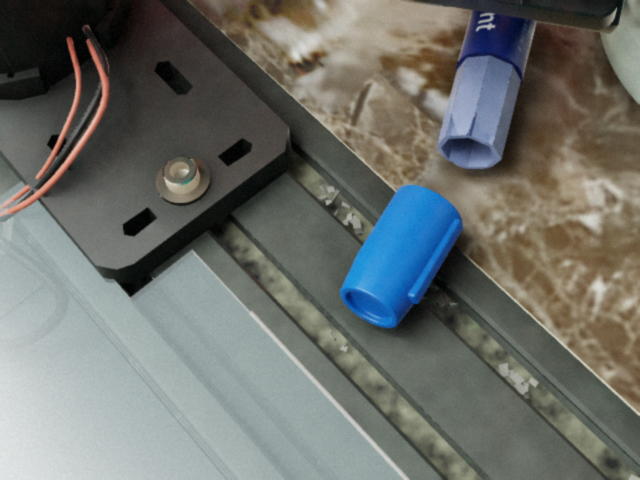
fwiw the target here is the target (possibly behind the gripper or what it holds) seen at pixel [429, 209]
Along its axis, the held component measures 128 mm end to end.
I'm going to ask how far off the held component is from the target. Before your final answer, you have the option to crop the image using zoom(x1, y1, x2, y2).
zoom(310, 0, 630, 320)
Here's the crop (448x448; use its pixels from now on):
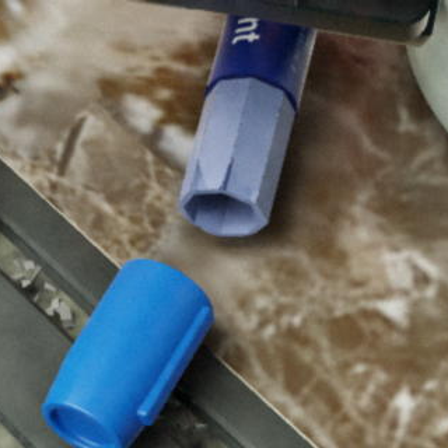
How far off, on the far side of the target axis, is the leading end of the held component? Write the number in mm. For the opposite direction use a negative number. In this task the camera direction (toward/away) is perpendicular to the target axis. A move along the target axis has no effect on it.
-3.2
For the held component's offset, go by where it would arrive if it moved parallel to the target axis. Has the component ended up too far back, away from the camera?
No
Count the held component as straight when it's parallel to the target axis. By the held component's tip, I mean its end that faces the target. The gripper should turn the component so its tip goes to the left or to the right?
So the tip goes to the left.
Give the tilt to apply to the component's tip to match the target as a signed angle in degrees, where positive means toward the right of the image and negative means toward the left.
-14°
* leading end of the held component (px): (222, 214)
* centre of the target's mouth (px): (167, 292)
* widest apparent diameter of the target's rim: 97 px
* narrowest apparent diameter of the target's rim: 46 px
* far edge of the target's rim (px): (155, 312)
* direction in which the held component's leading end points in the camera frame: [-0.28, 0.87, -0.41]
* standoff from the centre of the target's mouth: 20.1 mm
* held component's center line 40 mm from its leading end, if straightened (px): (307, 76)
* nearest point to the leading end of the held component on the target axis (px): (213, 218)
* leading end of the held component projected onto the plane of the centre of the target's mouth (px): (176, 288)
